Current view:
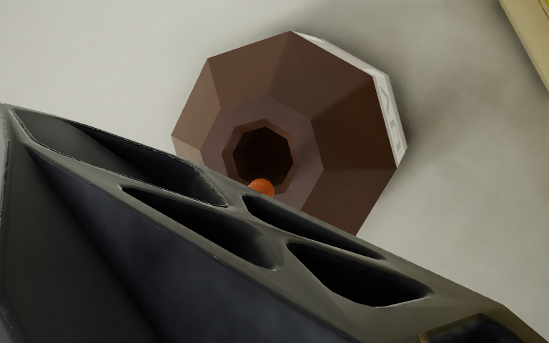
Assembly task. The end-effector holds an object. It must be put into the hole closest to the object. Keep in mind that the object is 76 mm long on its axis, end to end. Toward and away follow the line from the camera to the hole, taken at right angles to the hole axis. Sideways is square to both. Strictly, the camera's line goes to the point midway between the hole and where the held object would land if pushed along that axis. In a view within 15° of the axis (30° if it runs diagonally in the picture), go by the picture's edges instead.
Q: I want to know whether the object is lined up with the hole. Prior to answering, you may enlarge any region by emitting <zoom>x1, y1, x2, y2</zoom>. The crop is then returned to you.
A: <zoom>160, 90, 340, 270</zoom>
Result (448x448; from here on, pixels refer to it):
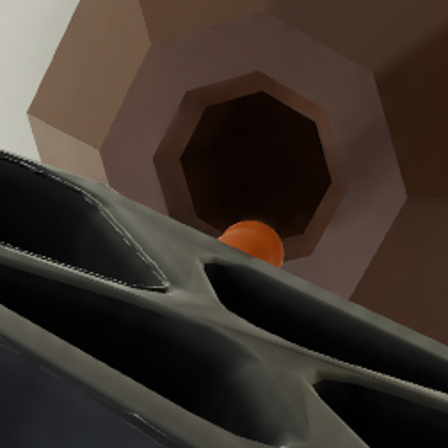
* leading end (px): (260, 247)
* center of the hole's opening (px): (248, 173)
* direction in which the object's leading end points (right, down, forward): [0.28, -0.16, 0.95]
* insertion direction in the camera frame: [0.28, -0.16, 0.95]
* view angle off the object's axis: 20°
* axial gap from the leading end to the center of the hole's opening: 5.0 mm
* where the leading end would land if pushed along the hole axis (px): (279, 234)
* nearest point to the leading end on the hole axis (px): (227, 183)
